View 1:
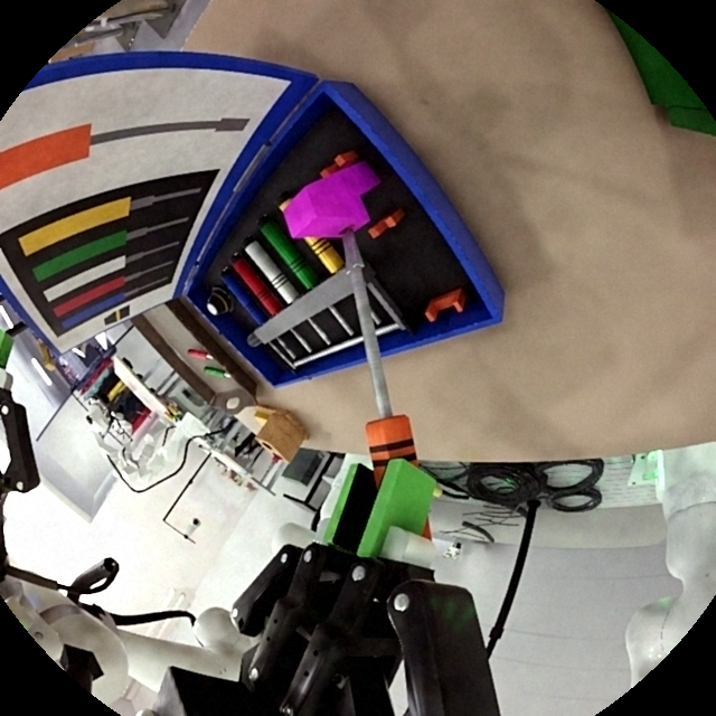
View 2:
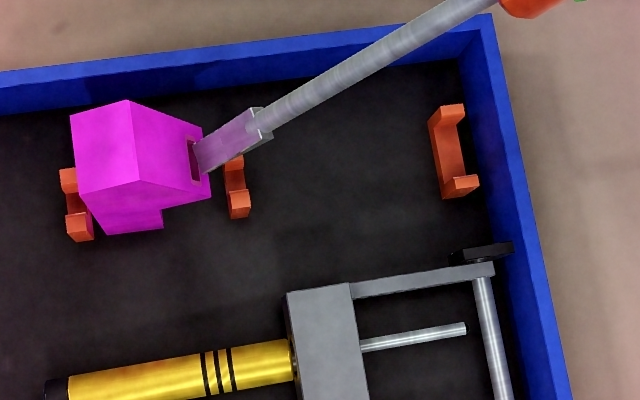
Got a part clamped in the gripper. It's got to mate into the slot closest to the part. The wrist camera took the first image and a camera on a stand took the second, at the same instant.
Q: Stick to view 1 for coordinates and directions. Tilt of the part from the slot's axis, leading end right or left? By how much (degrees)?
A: 7° right
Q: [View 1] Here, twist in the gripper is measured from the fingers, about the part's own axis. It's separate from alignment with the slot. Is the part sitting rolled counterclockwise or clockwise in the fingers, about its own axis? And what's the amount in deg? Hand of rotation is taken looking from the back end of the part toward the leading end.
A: 7° counterclockwise
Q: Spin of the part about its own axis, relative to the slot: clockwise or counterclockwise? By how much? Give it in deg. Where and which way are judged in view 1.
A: 7° counterclockwise
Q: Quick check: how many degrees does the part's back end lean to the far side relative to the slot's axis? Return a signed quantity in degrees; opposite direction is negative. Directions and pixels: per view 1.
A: -20
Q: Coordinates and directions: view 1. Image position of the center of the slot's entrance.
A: [346, 229]
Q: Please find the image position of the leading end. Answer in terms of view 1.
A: [347, 232]
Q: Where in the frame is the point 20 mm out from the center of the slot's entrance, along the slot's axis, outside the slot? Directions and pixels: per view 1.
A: [359, 261]
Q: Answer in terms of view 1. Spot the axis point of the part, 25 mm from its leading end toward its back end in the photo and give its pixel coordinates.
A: [355, 268]
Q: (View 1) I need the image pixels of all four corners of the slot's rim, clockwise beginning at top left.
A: [337, 234], [350, 224], [356, 224], [343, 234]
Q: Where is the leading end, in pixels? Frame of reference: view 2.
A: [198, 159]
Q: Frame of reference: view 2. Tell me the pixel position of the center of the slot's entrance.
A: [193, 160]
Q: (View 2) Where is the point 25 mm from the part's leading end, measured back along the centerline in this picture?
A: [260, 124]
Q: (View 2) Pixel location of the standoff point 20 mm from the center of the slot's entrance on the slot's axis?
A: [258, 144]
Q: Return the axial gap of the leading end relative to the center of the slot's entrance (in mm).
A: 1.6
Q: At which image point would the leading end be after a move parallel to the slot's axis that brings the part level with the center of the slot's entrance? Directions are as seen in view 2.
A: [193, 161]
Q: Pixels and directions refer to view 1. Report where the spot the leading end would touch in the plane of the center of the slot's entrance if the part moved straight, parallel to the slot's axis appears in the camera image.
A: [346, 229]
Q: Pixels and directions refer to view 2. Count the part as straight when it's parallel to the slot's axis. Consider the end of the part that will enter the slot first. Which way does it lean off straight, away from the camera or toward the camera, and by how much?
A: Away from the camera, 18°
